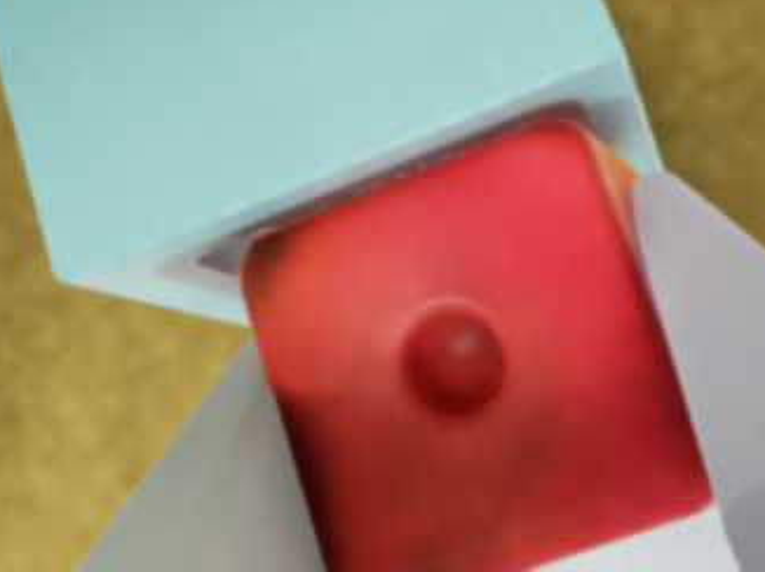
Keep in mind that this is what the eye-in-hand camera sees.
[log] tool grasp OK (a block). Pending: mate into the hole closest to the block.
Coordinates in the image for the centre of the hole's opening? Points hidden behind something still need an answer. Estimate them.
[404, 217]

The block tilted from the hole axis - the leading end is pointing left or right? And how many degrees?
1.3 deg right

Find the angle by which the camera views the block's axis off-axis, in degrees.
77.6

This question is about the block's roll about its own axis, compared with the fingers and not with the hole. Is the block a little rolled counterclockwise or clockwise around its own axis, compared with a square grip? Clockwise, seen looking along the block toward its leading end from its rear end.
Counterclockwise

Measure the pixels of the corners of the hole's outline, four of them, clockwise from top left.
[186, 260], [543, 115], [586, 181], [296, 296]

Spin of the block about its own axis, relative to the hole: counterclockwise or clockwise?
Counterclockwise

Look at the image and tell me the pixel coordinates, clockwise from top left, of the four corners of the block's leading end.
[221, 242], [564, 101], [633, 159], [350, 271]

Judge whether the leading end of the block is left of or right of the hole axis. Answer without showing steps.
Right

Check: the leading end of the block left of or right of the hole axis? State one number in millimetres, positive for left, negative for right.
-4.2

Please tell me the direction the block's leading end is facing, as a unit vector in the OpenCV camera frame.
[-0.30, -0.89, 0.35]

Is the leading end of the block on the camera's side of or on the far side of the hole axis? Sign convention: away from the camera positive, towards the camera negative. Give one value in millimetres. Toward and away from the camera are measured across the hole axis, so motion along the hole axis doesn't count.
-4.6

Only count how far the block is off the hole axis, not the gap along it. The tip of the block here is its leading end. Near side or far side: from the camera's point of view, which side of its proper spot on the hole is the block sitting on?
Near side

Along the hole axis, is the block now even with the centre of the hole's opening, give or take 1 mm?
Yes

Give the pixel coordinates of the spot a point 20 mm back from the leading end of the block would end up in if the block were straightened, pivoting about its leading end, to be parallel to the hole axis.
[519, 399]

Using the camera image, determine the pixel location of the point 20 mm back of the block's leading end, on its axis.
[514, 401]

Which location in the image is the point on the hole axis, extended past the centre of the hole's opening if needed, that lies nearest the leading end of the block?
[406, 222]

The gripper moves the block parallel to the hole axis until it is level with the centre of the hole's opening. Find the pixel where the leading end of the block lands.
[441, 192]

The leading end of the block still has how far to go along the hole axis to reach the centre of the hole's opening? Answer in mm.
0.5 mm

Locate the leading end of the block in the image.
[443, 197]
